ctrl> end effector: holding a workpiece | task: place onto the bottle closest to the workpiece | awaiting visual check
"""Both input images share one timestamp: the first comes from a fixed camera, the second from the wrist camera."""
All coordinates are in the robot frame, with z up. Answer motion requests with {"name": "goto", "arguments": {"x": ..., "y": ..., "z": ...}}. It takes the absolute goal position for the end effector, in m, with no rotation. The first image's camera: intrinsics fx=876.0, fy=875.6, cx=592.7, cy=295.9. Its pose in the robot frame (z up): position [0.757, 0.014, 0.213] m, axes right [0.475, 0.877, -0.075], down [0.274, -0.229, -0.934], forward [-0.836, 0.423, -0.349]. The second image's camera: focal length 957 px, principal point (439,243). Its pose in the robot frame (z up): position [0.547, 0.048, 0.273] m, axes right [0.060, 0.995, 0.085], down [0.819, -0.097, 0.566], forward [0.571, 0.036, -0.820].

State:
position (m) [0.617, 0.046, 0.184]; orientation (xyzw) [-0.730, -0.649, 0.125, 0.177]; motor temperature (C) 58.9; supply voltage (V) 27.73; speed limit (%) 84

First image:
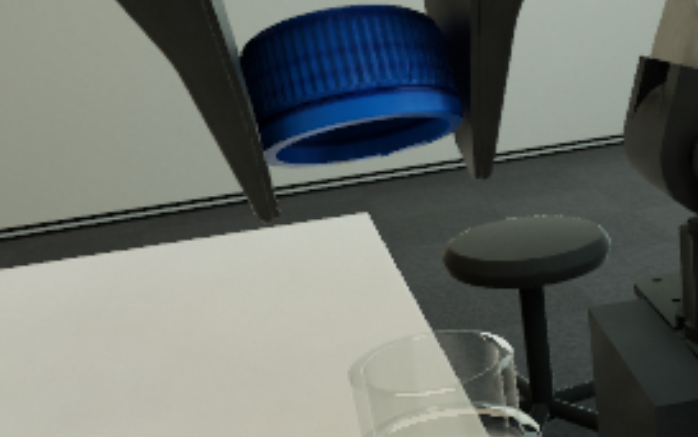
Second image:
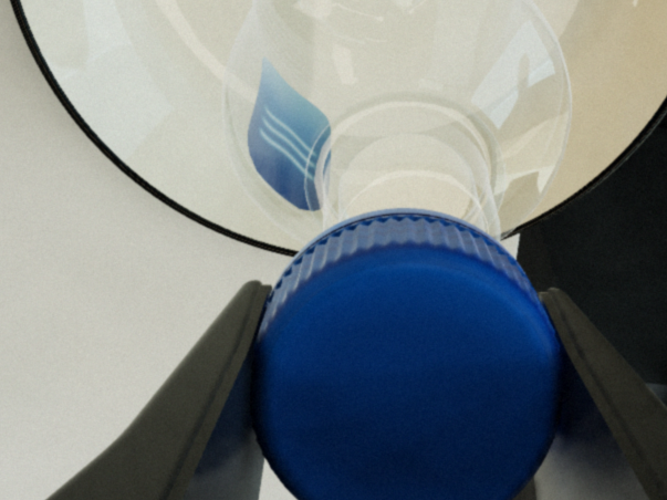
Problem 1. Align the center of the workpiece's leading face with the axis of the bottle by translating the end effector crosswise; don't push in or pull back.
{"name": "goto", "arguments": {"x": 0.627, "y": 0.048, "z": 0.184}}
